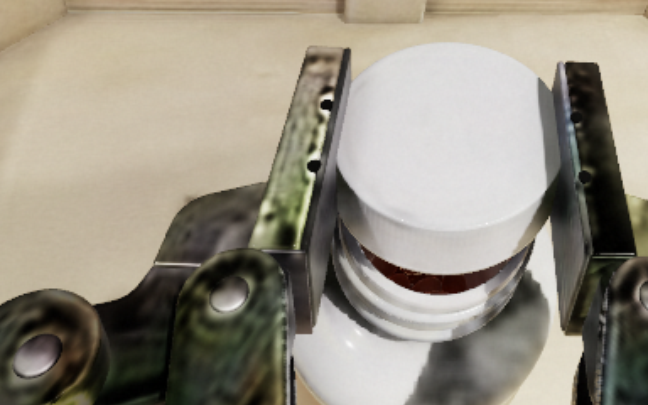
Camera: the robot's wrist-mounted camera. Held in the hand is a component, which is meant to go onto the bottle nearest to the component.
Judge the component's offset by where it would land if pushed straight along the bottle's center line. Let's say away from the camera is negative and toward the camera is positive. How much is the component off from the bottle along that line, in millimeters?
-3.6 mm
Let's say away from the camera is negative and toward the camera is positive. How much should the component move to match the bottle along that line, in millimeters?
+3.6 mm
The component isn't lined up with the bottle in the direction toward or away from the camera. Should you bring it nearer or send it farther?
Nearer
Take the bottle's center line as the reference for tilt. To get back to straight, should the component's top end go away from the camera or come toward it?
Toward
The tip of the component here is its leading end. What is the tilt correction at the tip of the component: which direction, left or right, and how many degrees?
Left, 6°
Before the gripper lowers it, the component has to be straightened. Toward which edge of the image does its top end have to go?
Right
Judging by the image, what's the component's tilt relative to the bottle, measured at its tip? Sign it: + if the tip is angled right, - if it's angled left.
6°
